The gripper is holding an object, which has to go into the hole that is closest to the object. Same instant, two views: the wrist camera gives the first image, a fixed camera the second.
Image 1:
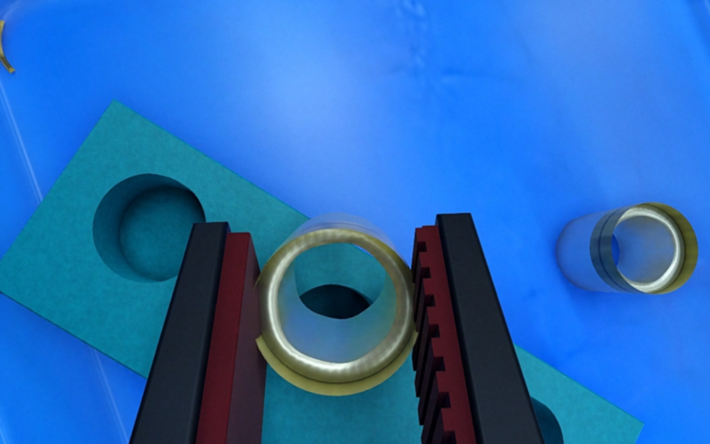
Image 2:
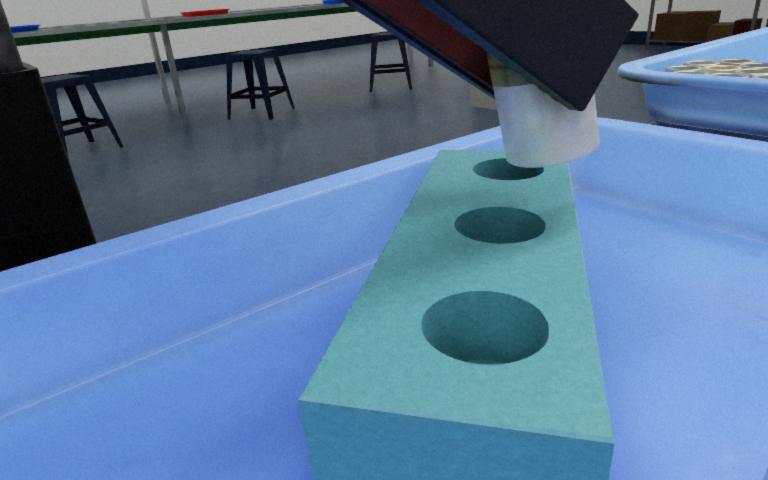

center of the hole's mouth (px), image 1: (333, 338)
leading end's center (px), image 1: (339, 272)
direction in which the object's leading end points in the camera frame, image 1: [-0.01, -0.09, 1.00]
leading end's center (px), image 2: (552, 151)
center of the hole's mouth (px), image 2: (499, 223)
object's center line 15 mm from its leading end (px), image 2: (543, 93)
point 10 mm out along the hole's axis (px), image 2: (500, 188)
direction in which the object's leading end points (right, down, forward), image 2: [0.26, 0.88, 0.39]
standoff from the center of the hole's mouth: 17.8 mm
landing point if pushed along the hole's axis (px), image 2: (547, 214)
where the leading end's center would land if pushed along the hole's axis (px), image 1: (333, 272)
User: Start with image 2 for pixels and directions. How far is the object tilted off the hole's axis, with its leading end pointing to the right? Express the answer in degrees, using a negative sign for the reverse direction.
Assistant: +11
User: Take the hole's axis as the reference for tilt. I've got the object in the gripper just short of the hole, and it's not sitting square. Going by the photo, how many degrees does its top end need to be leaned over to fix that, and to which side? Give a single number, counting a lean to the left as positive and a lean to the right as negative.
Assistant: -11°
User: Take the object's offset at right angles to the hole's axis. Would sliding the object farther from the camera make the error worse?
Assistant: Yes
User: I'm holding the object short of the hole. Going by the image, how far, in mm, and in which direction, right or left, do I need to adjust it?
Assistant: 12.3 mm, left
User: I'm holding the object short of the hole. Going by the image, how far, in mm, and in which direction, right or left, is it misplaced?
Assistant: 12.3 mm, right
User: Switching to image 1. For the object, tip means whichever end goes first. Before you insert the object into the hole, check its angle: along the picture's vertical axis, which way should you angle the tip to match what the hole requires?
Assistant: Down
